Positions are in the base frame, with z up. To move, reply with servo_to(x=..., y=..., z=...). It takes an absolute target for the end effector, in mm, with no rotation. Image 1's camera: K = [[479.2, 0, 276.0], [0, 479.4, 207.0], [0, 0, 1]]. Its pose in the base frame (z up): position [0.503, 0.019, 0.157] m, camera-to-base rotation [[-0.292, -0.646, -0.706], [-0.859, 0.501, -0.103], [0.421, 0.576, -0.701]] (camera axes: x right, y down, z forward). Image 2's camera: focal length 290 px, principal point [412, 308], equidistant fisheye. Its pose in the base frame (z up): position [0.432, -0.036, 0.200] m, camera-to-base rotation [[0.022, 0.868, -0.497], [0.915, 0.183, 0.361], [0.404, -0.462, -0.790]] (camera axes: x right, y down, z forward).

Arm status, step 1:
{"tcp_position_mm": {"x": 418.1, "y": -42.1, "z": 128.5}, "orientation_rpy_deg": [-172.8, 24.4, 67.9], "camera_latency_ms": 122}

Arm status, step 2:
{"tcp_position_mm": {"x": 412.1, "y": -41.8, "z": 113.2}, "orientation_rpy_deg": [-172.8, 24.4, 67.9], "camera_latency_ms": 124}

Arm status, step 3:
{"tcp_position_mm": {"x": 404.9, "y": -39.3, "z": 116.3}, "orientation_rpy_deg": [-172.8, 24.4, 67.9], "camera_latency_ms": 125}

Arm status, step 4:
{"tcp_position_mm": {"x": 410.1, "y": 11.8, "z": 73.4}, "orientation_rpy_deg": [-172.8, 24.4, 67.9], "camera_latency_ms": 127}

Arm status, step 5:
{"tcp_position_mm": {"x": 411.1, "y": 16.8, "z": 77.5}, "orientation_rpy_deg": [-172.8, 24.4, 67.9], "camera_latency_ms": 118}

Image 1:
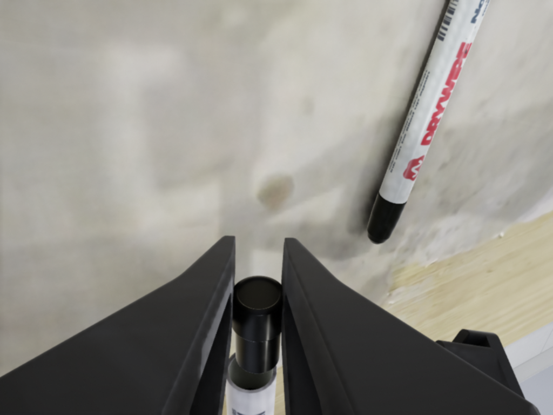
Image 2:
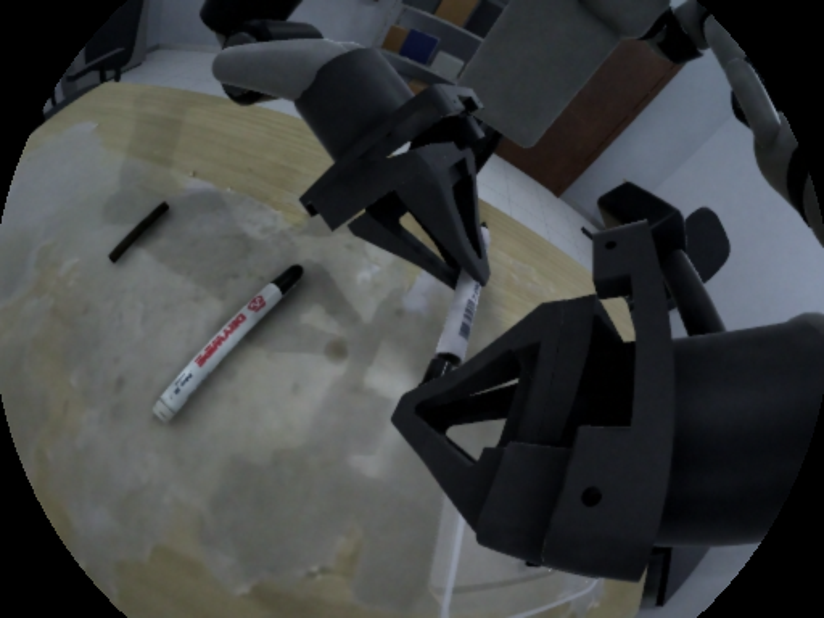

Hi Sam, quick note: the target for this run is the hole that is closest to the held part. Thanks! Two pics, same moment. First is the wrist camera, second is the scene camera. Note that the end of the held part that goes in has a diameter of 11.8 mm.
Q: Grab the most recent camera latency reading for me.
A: 118 ms
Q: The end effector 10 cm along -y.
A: servo_to(x=411.1, y=-83.2, z=77.5)
